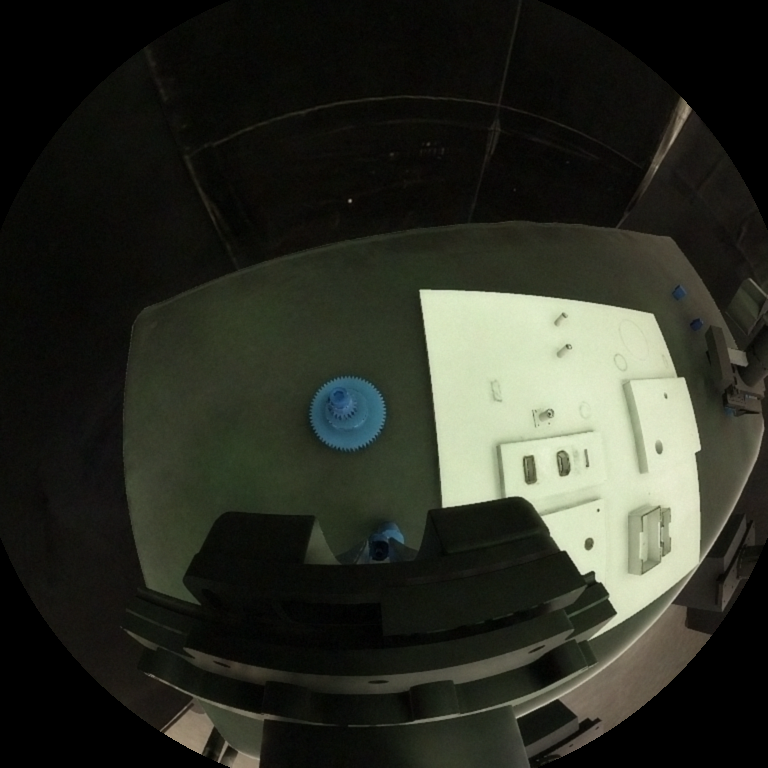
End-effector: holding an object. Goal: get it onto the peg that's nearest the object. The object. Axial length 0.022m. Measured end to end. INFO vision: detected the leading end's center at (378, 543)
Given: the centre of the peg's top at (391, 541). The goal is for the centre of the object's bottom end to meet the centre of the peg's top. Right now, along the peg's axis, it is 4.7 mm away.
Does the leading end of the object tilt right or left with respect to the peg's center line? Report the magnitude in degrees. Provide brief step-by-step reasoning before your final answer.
Leading end at (378, 543)
20 mm back along its center line: (379, 553)
If it were straight, that would be at (378, 550)
The difference has a component of 0.2 px right
At about 1.89 px/mm, that's 0.2 / 1.89 = 0.1 mm
Its tail end leans asin(0.1 / 20) = 0° that way
=> 0°
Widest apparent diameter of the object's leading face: 24 px
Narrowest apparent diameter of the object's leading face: 22 px
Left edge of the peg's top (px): (377, 541)
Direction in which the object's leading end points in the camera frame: [-0.03, 0.28, 0.96]
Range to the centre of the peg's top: 18.4 cm
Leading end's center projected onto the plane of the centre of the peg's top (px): (378, 542)
